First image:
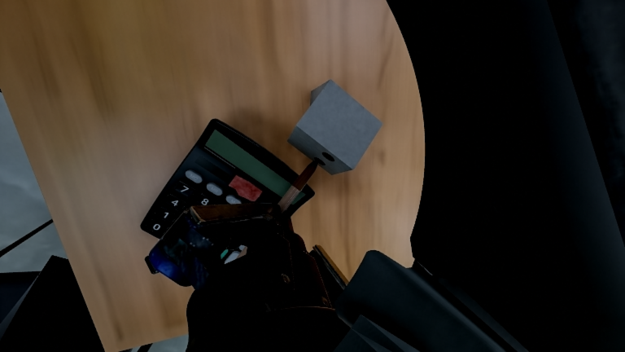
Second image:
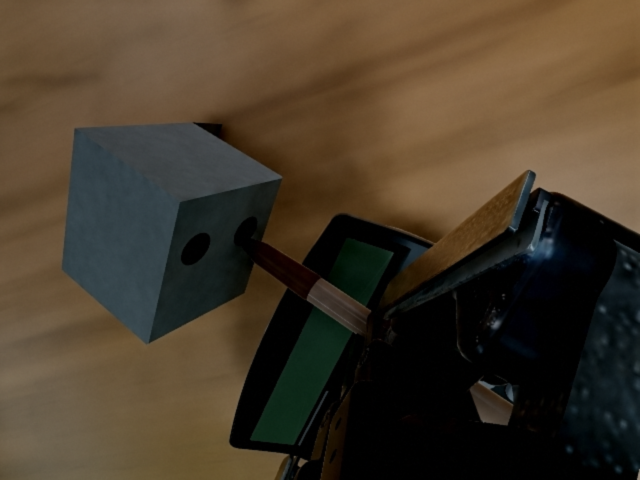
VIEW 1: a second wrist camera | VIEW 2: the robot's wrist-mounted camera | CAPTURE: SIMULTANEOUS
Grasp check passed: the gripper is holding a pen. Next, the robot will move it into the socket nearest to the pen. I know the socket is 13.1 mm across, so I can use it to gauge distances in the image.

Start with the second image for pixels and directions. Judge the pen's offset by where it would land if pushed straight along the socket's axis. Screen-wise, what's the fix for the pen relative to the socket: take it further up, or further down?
Take it further up on the screen.

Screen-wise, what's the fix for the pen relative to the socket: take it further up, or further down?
Take it further up on the screen.

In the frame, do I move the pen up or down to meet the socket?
up

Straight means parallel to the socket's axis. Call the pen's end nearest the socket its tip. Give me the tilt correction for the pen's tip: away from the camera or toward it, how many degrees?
Away from the camera, 4°

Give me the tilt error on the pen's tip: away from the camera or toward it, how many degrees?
Toward the camera, 4°
